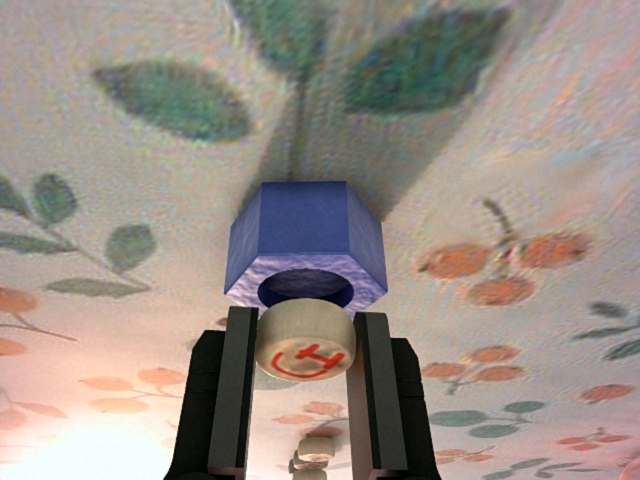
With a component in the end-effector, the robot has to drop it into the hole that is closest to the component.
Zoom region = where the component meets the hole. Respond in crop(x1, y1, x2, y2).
crop(220, 210, 400, 390)
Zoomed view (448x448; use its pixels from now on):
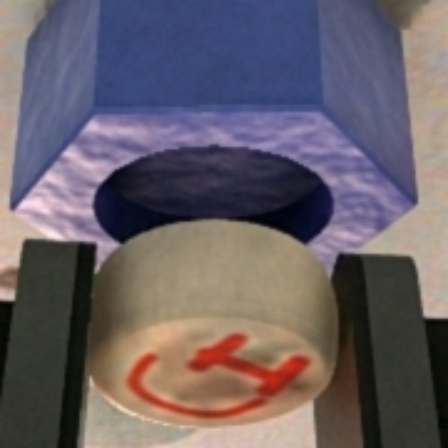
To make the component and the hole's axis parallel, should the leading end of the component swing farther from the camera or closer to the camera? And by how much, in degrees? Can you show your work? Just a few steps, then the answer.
If it were straight, the component would be seen about 64° from end-on
It's seen about 57° from end-on
Its rear end leans 64 - 57 = 7° closer to the camera, so its leading end points farther from the camera
Answer: closer, 7°
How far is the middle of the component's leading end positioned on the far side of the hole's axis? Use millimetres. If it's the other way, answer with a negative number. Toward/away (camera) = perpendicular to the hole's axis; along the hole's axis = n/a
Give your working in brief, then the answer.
Leading end at [211, 283], hole at [213, 209]
Gap along the axis ≈ 10.8 mm
Pushed straight in, it lands at [212, 188]
Its miss has a component of 21.5 px closer to the camera
Scale that way ≈ 4.79 px/mm
Offset = 21.5 / 4.79 = 4.5 mm
Answer: -4.5
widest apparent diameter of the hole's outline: 241 px
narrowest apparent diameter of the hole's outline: 119 px
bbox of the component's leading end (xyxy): [93, 213, 330, 344]
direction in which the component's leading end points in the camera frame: [-0.03, -0.75, 0.67]
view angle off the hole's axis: 60°
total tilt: 6°
